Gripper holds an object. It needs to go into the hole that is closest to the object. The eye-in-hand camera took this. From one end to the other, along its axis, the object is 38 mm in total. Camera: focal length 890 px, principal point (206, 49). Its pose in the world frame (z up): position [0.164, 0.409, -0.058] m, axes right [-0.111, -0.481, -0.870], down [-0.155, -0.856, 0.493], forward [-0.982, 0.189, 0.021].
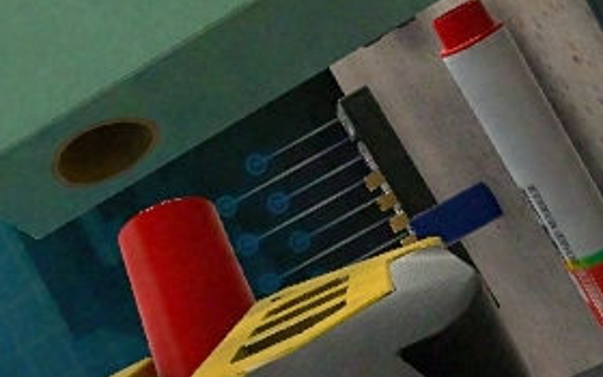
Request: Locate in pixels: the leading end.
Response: (167, 224)
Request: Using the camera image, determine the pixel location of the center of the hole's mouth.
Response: (105, 152)
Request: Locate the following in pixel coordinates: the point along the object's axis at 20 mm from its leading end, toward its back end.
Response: (211, 349)
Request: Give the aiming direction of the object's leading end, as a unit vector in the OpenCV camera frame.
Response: [-0.33, -0.75, 0.57]
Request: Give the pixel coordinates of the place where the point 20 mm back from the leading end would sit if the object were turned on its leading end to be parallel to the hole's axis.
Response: (221, 345)
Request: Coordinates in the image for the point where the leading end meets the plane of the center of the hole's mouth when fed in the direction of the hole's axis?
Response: (118, 116)
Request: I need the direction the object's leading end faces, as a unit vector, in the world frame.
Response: [-0.41, 0.91, -0.07]
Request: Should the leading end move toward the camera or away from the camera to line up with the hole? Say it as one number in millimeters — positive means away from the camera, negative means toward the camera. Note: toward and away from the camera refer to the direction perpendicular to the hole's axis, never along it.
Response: 9
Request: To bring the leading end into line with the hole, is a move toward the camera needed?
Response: no
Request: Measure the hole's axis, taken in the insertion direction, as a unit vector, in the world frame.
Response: [-0.39, 0.92, 0.00]
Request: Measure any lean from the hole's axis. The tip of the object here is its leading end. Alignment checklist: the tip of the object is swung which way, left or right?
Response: right
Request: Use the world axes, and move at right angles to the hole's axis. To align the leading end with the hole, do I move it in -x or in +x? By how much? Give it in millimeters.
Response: -x, 7 mm
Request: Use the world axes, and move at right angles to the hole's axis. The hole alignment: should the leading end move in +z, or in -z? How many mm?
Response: +z, 6 mm
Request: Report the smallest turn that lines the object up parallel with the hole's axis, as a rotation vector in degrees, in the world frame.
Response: [4, 2, -1]
